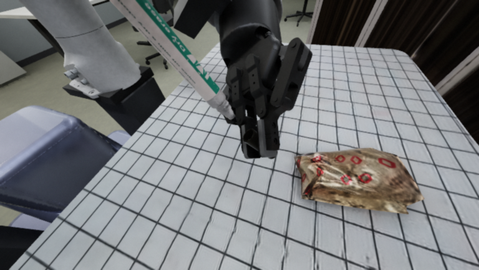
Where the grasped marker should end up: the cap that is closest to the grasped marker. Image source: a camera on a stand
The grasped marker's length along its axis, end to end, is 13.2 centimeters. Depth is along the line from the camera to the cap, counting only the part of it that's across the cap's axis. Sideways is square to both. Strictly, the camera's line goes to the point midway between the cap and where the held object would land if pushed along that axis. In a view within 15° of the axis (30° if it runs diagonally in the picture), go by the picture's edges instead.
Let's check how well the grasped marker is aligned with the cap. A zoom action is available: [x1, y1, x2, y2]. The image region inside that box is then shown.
[170, 70, 270, 170]
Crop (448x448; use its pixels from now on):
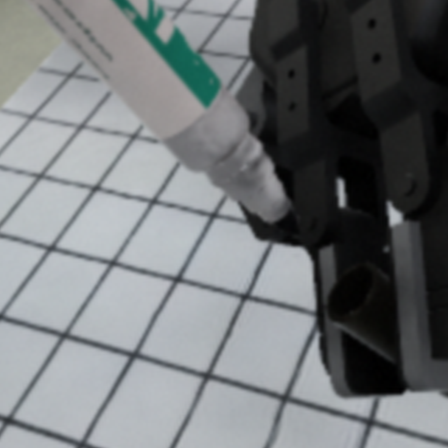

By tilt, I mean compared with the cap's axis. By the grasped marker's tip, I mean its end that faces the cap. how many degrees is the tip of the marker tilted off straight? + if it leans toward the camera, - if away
-6°

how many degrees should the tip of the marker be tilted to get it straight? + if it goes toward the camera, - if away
+6°

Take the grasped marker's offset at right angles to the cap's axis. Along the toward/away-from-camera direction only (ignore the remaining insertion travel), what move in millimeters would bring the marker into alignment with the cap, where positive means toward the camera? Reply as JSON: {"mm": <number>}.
{"mm": 2}

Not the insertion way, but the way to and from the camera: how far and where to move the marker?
2 mm closer to the camera

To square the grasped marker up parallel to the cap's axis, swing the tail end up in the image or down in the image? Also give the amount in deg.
down, 8°

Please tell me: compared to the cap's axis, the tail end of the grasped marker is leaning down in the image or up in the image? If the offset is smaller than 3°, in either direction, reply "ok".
up
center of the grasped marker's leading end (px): (298, 234)
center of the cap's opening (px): (350, 291)
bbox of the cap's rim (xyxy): [329, 267, 372, 316]
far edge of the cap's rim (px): (338, 281)
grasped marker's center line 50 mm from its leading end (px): (136, 51)
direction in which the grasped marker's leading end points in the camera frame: [0.55, 0.58, 0.61]
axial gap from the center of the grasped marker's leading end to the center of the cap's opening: 18 mm
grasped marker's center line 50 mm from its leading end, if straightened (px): (103, 79)
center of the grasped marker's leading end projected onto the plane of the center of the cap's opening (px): (353, 278)
